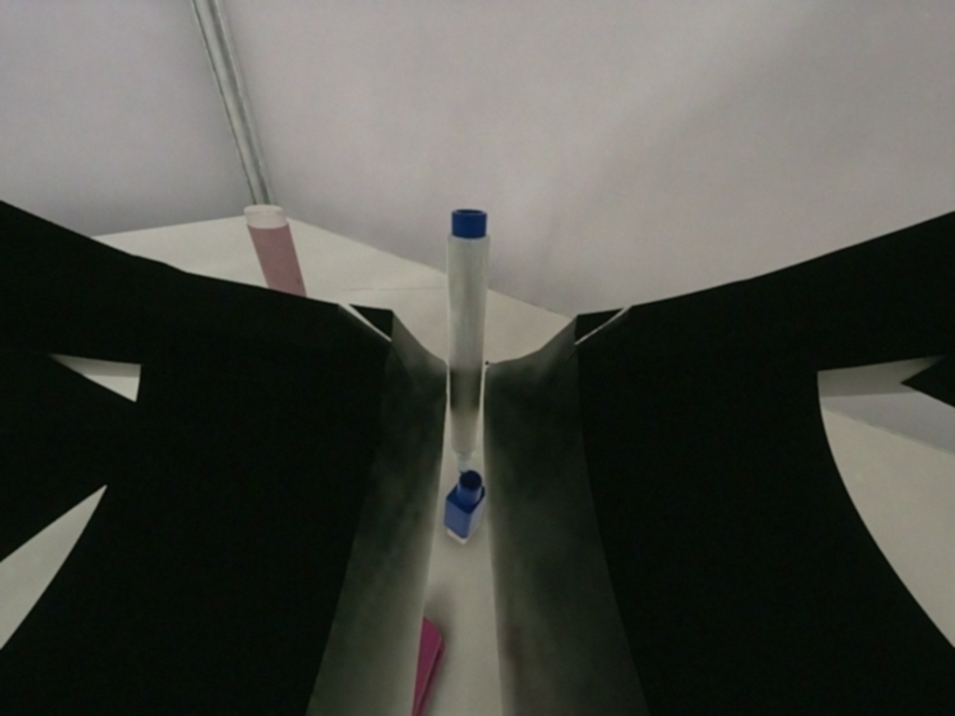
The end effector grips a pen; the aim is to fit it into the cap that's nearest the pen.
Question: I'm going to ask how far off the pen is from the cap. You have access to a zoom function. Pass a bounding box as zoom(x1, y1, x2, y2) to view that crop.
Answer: zoom(410, 410, 510, 510)
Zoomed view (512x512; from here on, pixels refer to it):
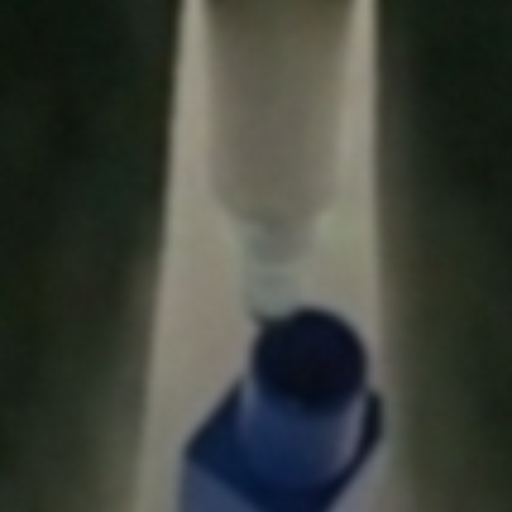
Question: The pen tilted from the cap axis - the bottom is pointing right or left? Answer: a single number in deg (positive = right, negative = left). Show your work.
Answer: Bottom at [271, 319]
20 mm back along its center line: [275, 125]
If it were straight, that would be at [295, 142]
The difference has a component of 22.7 px left
At about 15.73 px/mm, that's 22.7 / 15.73 = 1.4 mm
Its tail end leans asin(1.4 / 20) = 4° that way, so its bottom points right
Final answer: +4
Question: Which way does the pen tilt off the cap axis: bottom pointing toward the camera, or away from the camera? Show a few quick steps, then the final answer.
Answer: If it were straight, the pen would be seen about 32° from end-on
It's seen about 36° from end-on
Its tail end leans 36 - 32 = 4° away from the camera, so its bottom points toward the camera
Final answer: Toward
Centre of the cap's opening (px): [309, 358]
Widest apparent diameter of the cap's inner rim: 101 px
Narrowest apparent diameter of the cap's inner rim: 93 px
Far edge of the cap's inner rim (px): [315, 313]
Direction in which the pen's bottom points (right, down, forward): [-0.04, 0.83, 0.56]
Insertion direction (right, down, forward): [-0.11, 0.79, 0.61]
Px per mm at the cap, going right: 13.7
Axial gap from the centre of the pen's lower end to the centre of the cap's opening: 5.2 mm
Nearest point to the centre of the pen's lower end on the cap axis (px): [316, 318]
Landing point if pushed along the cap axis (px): [265, 359]
